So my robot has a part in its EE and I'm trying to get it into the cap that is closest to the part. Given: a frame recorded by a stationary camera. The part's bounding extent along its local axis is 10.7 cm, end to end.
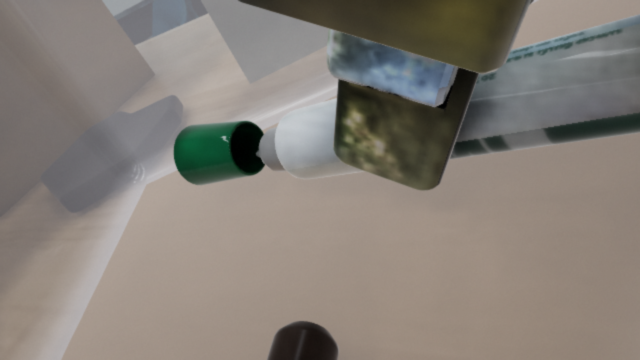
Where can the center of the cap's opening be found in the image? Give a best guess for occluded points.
[249, 148]
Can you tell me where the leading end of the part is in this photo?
[257, 154]
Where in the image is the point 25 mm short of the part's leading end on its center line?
[327, 139]
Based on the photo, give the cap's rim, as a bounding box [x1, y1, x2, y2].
[230, 123, 267, 173]
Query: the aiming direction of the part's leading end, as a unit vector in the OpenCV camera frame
[-0.75, 0.10, 0.65]
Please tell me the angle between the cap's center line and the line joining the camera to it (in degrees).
45
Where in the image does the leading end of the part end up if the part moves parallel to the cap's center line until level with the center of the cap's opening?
[253, 154]
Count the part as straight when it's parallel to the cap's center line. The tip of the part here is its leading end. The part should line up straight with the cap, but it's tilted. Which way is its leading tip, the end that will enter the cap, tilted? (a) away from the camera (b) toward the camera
a
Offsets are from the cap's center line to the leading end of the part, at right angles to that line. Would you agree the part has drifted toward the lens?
No
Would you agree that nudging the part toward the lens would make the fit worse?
No
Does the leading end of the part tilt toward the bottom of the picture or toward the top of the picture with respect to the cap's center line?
down
